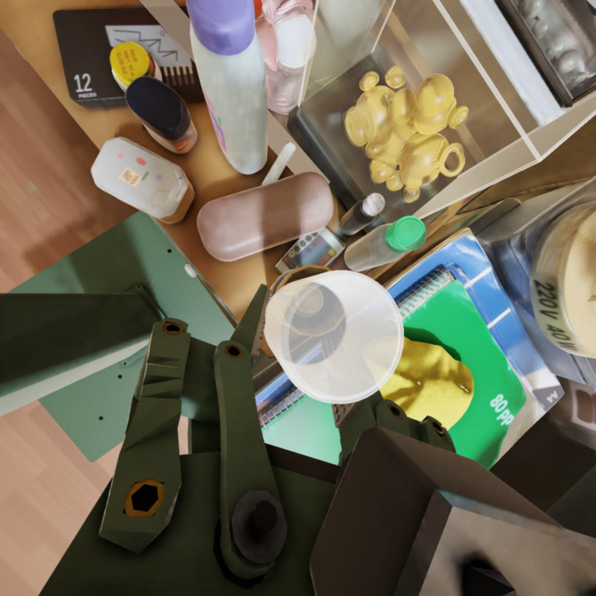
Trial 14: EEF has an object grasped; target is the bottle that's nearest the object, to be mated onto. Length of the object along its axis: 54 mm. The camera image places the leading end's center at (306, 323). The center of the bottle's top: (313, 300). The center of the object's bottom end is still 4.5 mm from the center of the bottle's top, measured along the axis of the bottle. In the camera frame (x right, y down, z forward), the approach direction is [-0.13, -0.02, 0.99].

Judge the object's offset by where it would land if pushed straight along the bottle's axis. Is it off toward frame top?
No
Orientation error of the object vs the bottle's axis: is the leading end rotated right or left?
left
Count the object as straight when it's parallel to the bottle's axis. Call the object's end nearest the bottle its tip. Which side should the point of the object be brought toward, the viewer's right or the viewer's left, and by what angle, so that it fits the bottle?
The viewer's right, 4.9°
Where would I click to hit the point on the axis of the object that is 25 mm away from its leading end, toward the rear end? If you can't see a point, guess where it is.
(320, 328)
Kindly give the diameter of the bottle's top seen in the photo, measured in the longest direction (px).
72
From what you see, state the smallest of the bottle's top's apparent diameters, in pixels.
70
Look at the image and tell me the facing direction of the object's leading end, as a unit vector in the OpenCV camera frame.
[-0.21, 0.00, 0.98]
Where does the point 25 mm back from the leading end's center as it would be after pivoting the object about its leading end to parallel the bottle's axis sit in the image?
(315, 329)
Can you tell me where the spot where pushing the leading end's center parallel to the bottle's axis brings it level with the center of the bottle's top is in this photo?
(305, 322)
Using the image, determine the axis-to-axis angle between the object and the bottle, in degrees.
5.1
